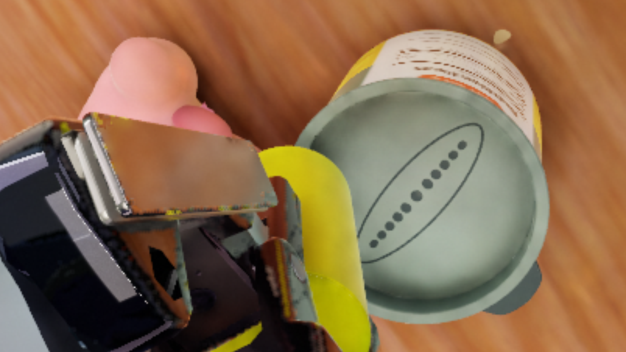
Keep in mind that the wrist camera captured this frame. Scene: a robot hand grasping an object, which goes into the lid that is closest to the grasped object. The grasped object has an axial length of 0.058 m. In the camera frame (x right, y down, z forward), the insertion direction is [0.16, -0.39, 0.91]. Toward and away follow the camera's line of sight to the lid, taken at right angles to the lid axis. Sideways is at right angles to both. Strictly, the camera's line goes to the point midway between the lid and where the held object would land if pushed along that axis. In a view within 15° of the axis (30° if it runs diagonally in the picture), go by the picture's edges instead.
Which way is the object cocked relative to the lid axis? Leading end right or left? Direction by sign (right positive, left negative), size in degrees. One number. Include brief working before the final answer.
Leading end at (288, 202)
10 mm back along its center line: (289, 221)
If it were straight, that would be at (278, 220)
The difference has a component of 10.1 px right
At about 4.4 px/mm, that's 10.1 / 4.4 = 2.3 mm
Its tail end leans asin(2.3 / 10) = 13° that way, so its leading end points left
=> -13
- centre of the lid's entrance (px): (413, 208)
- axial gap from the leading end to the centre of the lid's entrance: 11.8 mm
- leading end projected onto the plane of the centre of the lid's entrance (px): (299, 184)
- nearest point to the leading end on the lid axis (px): (407, 228)
